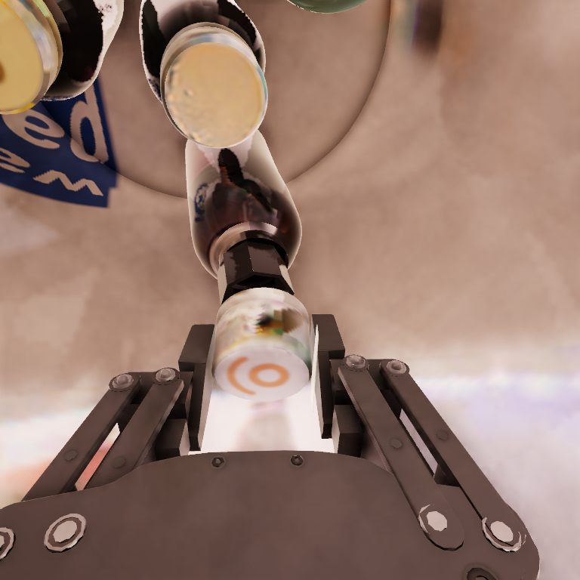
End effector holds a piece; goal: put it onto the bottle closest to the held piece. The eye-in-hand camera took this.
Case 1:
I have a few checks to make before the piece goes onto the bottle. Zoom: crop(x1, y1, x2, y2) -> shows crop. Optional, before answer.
crop(190, 250, 340, 400)
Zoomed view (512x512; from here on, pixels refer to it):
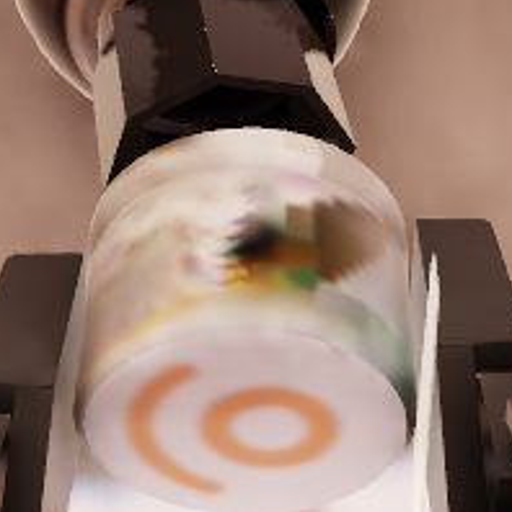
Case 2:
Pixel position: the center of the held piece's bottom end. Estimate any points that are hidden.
(250, 247)
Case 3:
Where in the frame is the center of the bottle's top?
(230, 169)
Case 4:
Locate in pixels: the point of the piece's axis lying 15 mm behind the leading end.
(247, 372)
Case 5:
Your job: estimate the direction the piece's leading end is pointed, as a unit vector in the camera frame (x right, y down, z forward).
[-0.03, -0.69, 0.73]
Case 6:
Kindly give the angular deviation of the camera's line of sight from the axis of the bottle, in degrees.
45
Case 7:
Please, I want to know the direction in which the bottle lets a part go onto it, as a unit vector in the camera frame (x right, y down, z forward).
[-0.20, -0.67, 0.71]
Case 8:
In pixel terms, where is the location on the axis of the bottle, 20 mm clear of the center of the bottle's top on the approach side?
(261, 316)
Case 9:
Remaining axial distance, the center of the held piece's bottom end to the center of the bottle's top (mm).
11.4 mm
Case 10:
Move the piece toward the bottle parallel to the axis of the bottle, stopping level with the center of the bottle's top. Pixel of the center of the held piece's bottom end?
(233, 167)
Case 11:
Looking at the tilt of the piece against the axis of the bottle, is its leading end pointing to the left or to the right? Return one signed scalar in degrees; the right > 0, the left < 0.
10
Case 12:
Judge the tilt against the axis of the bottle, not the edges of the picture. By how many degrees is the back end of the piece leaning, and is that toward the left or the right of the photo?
10°, toward the left.
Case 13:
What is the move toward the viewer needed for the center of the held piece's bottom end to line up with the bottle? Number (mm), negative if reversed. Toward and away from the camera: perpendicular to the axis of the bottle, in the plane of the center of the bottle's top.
-0.3
